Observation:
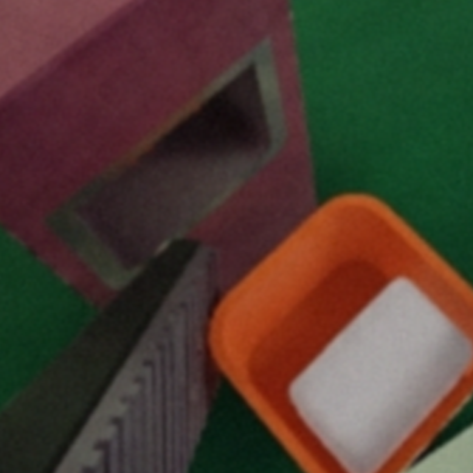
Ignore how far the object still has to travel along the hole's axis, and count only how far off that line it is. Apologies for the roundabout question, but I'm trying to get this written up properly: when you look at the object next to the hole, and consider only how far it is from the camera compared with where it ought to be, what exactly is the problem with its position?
It's too far from the camera
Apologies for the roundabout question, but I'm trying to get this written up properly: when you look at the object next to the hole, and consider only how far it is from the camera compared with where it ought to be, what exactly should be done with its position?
Move it closer to the camera
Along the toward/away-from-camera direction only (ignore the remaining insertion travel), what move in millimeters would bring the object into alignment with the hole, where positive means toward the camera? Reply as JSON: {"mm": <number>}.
{"mm": 11.0}
